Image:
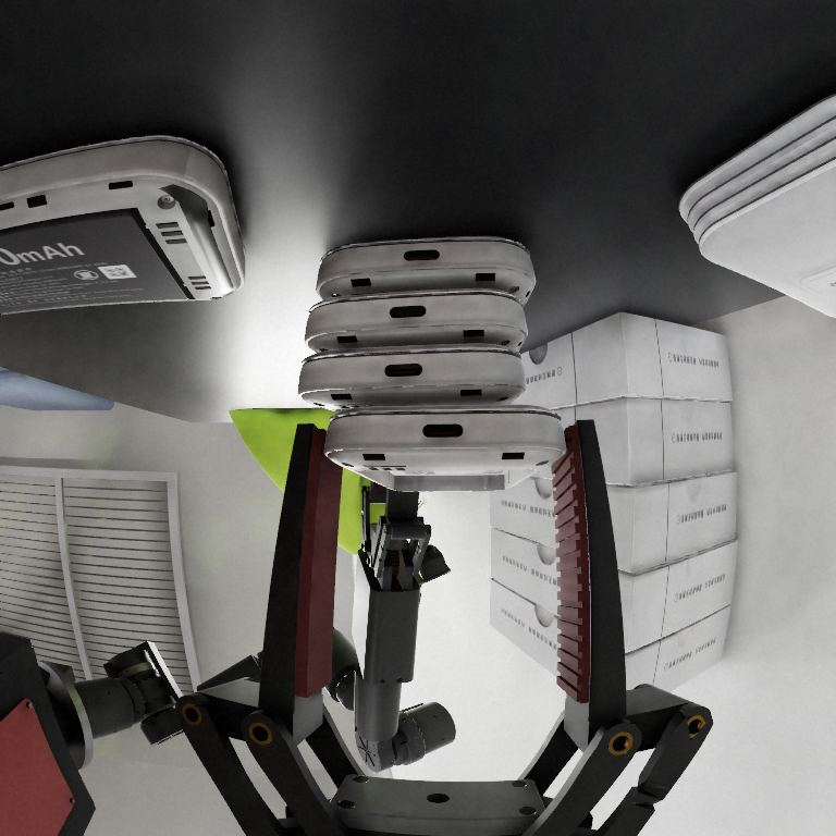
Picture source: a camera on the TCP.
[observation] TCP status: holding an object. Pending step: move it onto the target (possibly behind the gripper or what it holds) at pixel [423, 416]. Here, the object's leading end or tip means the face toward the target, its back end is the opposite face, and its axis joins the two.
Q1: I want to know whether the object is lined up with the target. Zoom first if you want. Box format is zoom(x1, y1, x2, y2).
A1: zoom(130, 140, 650, 660)
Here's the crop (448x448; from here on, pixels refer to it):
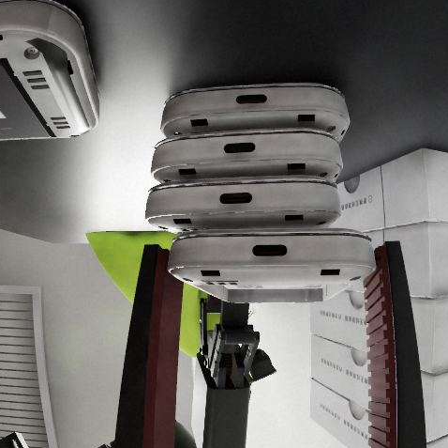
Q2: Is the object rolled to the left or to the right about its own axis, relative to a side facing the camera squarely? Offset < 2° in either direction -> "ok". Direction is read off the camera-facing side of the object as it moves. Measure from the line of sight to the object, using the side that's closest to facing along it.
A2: ok
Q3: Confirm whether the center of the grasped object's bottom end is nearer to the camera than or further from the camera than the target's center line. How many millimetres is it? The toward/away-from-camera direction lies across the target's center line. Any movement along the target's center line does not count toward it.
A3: Can't tell exactly from this view: somewhere between 7 mm nearer and 15 mm further. A closer look or another angle would help.
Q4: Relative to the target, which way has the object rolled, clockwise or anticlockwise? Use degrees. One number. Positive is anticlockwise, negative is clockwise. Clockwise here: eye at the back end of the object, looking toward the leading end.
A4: 0
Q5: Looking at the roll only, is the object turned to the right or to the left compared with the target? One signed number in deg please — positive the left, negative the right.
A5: 0
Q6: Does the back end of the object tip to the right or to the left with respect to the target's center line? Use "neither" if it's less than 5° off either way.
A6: neither
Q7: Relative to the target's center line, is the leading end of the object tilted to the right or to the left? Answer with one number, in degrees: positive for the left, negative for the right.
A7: -1
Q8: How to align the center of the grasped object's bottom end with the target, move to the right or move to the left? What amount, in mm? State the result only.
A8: Left, 9 mm
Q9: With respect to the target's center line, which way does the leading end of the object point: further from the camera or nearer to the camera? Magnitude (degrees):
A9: Further, 10°
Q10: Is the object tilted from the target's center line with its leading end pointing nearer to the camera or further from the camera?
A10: Further
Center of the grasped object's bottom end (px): x=273, y=260
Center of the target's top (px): x=253, y=237
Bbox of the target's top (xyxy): [144, 221, 338, 246]
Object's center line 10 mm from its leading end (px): x=273, y=284
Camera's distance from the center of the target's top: 15.4 cm
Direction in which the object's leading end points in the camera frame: [0.01, -0.97, 0.24]
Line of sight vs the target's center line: 85°
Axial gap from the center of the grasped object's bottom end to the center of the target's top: 10 mm
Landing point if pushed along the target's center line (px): x=273, y=236
